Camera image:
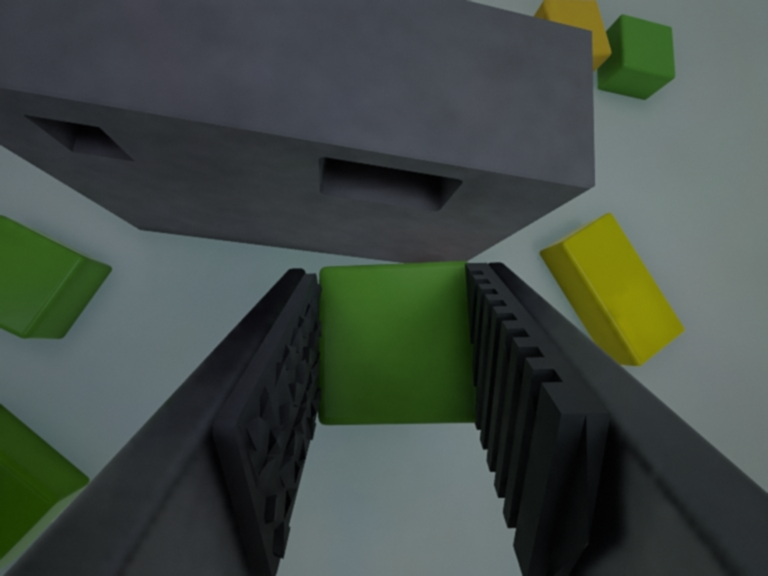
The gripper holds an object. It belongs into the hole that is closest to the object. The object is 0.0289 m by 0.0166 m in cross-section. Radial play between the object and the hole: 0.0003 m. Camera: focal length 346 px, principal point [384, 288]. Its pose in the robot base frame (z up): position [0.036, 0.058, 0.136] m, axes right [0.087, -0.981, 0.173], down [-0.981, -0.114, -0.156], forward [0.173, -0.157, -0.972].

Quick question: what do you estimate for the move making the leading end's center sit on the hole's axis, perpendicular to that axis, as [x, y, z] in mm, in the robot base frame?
[0.0, 3.3, -1.5]
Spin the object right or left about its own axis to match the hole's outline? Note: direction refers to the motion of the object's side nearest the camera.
Right
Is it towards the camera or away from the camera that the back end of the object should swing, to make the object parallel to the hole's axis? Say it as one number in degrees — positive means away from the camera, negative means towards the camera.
+1
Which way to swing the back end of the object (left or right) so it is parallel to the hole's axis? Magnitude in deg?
Left, 6°
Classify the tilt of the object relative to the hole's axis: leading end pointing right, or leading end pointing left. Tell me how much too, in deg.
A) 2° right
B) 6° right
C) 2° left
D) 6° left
D
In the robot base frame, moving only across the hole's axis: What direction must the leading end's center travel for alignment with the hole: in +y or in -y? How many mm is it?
+y, 3.3 mm
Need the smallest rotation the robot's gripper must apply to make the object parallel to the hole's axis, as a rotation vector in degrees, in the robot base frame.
[0, -2, -6]
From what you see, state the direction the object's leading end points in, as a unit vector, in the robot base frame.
[0.99, 0.11, -0.03]
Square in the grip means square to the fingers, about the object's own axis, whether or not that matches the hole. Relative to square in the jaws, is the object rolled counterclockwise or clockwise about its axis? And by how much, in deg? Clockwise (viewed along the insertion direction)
Counterclockwise, 2°
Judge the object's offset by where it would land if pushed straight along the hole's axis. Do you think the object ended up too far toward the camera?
Yes
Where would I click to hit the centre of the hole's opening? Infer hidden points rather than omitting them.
[386, 187]
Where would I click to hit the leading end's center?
[395, 272]
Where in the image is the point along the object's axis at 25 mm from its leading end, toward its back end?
[399, 396]
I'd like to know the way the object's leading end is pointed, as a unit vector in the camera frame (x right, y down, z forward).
[-0.03, -0.98, 0.18]
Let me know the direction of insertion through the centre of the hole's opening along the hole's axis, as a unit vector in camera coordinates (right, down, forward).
[0.09, -0.98, 0.17]
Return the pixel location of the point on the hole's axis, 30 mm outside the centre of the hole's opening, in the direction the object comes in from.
[374, 323]
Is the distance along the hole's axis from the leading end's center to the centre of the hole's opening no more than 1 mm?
No
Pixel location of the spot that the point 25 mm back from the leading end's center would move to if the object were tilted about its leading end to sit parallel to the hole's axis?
[385, 395]
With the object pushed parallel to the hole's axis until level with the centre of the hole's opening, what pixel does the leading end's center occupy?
[402, 187]
